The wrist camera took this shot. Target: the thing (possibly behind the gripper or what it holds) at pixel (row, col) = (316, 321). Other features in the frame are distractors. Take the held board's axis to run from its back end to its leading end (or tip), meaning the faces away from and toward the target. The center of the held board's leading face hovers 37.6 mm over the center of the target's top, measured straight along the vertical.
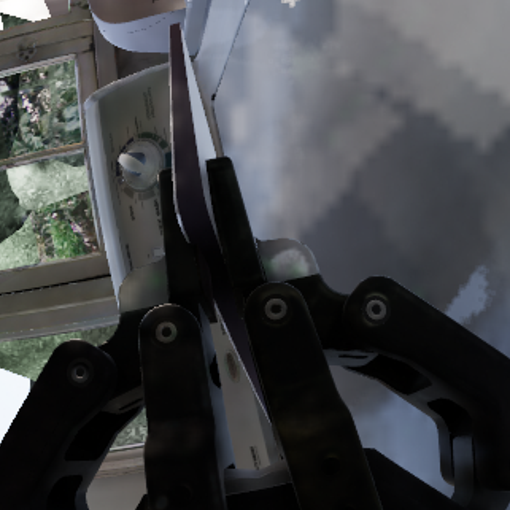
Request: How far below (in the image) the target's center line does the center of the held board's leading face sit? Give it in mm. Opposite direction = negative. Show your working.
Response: Leading end at (245, 278), target at (321, 316)
Gap along the axis ≈ 37.6 mm
Pushed straight on, it lands at (301, 264)
Its miss has a component of 55.4 px up in the image
Scale that way ≈ 1.59 px/mm
Offset = 55.4 / 1.59 = 34.8 mm
Answer: -34.8

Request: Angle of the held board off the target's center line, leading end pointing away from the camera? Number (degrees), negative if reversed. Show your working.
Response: If it were straight, the held board would be seen about 79° from end-on
It's seen about 92° from end-on
Its back end leans 92 - 79 = 13° away from the camera, so its leading end points toward the camera
Answer: -13
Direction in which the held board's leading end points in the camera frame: [0.97, -0.24, -0.02]
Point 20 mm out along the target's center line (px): (291, 325)
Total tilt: 13°
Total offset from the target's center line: 36.2 mm
